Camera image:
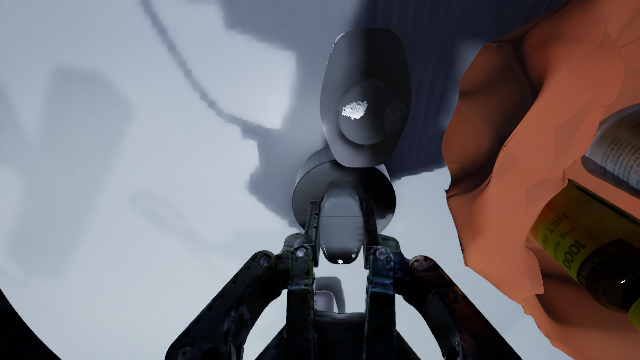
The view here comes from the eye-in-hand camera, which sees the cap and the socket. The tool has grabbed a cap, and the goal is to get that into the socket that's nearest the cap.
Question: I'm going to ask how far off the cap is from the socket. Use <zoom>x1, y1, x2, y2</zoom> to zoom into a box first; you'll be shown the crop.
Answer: <zoom>270, 160, 380, 270</zoom>
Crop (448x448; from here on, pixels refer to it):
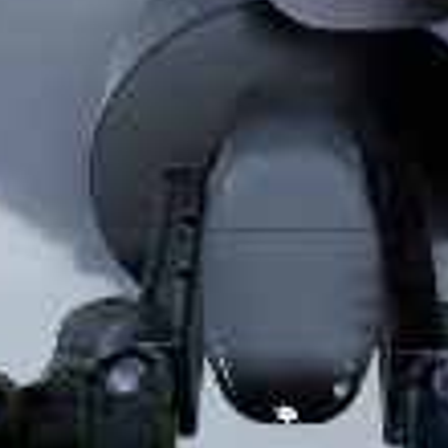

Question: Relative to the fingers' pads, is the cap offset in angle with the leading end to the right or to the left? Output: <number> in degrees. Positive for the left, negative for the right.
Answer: 1

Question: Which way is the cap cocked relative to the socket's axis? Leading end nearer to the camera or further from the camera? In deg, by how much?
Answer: further, 17°

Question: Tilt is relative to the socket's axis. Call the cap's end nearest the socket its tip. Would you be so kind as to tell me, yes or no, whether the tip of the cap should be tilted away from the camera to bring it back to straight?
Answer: No

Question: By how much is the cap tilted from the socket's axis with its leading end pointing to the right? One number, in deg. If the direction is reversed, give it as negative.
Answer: 0

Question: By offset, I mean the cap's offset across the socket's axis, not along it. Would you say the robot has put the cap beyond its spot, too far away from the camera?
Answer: Yes

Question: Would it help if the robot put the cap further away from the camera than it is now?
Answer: No

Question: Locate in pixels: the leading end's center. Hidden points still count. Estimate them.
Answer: x=288, y=240

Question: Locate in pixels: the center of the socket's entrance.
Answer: x=299, y=190

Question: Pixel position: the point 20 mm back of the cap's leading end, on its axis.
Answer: x=289, y=286

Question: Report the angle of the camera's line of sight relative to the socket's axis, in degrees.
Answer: 35°

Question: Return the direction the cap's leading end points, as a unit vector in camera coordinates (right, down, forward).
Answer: [0.07, -0.21, 0.98]

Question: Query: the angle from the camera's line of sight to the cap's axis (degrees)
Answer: 21°

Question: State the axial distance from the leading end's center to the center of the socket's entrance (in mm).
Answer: 9.7 mm

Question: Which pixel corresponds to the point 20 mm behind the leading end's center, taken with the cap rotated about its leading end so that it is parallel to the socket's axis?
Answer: x=291, y=318

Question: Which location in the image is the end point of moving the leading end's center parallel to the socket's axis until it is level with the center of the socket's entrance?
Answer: x=287, y=207

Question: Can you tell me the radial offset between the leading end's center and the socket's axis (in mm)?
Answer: 4.3 mm
